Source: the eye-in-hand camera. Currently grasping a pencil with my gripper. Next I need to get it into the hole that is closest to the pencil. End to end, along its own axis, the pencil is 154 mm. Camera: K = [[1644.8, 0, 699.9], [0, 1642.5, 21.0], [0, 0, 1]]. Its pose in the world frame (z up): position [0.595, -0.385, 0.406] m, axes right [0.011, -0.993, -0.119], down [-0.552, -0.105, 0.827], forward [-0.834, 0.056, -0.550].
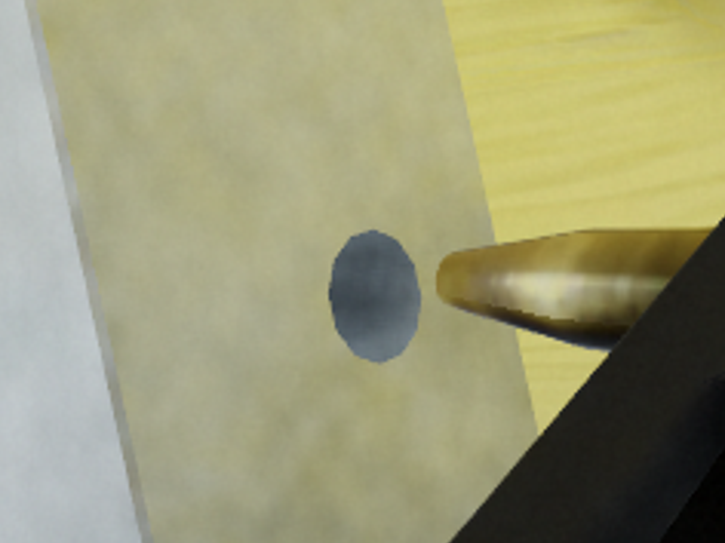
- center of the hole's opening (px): (376, 296)

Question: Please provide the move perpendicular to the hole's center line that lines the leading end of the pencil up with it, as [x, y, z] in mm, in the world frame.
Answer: [-3.0, -1.9, -1.6]
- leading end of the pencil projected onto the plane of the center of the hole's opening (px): (347, 296)

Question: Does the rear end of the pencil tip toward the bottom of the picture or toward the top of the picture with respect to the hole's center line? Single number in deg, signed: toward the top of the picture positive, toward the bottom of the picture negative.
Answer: -9

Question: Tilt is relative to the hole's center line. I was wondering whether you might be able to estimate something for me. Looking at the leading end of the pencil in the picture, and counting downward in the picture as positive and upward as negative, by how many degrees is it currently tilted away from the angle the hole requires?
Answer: -9°
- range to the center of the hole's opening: 15.9 cm
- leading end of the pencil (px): (455, 279)

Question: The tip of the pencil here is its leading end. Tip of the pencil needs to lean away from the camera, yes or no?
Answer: No

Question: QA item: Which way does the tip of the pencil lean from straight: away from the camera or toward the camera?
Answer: The tip leans 5° away from the camera.
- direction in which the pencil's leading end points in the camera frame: [-0.82, 0.04, 0.57]

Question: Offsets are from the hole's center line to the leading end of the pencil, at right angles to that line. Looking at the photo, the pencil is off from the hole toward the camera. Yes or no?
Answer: Yes

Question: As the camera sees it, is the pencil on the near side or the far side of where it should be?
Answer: the near side
